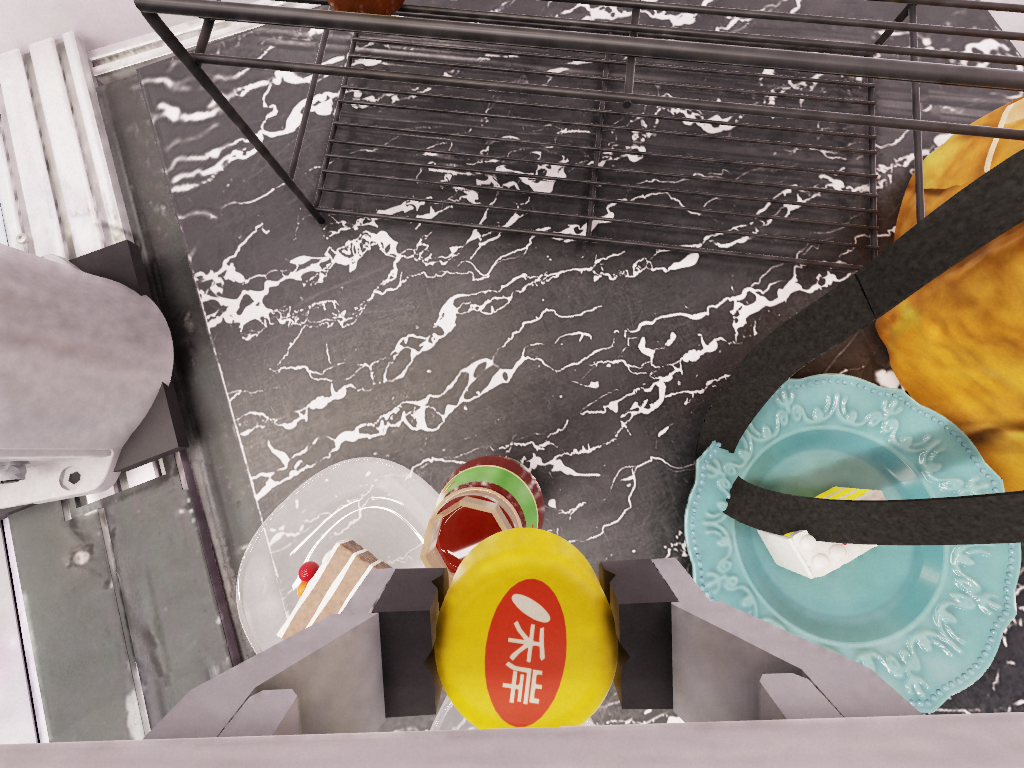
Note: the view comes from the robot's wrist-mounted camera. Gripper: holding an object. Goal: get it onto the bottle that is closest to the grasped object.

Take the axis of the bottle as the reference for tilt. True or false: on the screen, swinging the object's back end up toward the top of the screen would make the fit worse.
False
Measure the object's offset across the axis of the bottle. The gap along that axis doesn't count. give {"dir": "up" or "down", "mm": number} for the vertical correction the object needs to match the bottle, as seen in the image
{"dir": "up", "mm": 5}
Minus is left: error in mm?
15 mm
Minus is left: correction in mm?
-15 mm
